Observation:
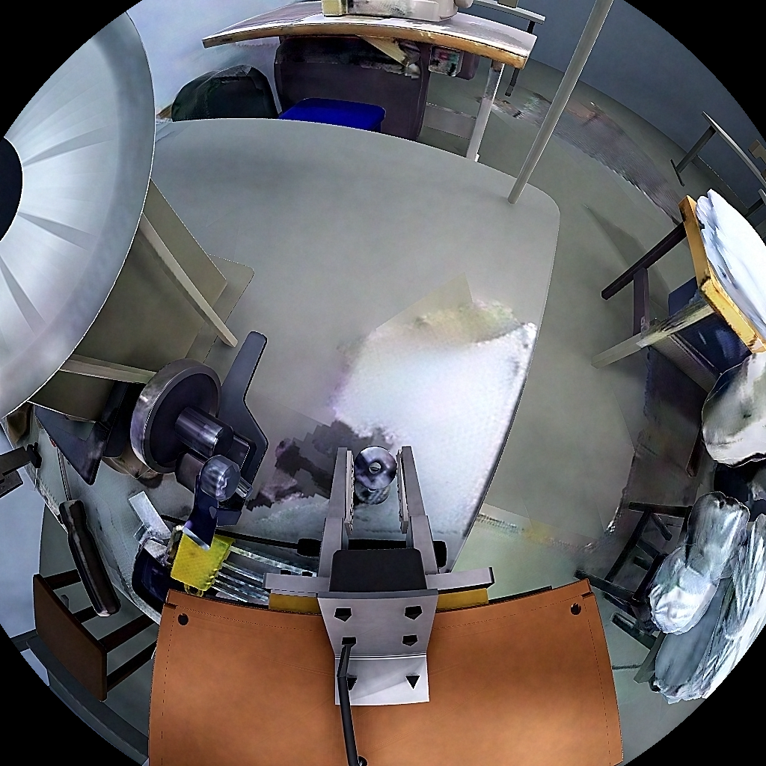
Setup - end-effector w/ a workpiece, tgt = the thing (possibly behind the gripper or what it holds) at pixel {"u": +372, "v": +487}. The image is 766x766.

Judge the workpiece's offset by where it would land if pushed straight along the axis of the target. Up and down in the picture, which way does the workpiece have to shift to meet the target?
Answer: Down

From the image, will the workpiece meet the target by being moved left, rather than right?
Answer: Yes

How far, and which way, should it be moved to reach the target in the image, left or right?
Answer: 1.6 mm left

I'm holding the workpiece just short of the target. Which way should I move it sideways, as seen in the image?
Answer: Left.
